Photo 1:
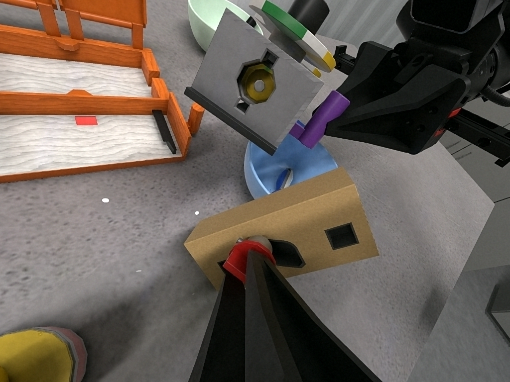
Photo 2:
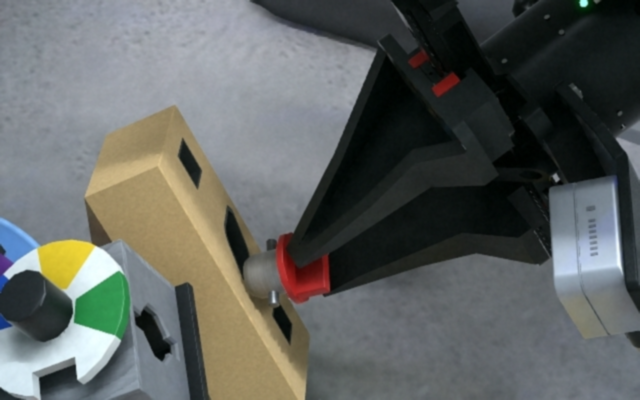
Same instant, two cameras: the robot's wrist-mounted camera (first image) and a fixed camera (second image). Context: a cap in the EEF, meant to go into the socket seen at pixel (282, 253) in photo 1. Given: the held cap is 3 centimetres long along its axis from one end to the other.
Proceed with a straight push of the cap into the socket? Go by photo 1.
No. Swing the cap's back end 9° right and 5° away from the camera, pivoting on its leading end. Move the cap 0.0141 m right and 0.0056 m away from the camera. Then slide it straight in.
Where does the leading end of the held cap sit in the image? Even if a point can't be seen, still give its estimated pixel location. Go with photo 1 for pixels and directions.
(260, 245)
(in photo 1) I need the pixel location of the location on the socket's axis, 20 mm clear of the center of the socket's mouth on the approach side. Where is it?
(280, 278)
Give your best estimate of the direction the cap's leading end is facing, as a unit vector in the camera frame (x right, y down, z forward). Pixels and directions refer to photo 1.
[0.29, -0.32, 0.90]
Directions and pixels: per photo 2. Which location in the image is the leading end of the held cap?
(250, 278)
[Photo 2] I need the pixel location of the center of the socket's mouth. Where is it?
(237, 243)
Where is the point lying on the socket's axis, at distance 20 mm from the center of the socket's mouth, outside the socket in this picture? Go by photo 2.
(284, 224)
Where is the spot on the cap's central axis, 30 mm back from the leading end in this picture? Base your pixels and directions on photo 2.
(325, 260)
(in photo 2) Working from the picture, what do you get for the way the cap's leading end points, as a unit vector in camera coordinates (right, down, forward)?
[-0.92, 0.22, 0.33]
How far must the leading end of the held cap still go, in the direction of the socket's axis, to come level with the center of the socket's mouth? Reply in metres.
0.0019 m
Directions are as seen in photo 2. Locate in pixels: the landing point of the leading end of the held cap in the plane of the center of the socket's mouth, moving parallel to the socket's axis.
(246, 279)
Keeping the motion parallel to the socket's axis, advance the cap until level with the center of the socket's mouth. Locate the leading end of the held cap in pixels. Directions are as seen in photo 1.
(260, 243)
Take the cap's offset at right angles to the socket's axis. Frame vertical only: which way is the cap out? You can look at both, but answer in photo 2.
Toward the bottom
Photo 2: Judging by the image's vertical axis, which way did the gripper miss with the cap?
Down
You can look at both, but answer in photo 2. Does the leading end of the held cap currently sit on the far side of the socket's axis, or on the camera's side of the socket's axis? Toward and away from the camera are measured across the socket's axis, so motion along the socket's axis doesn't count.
camera's side
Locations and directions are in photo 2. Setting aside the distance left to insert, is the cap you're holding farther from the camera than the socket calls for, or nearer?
Nearer
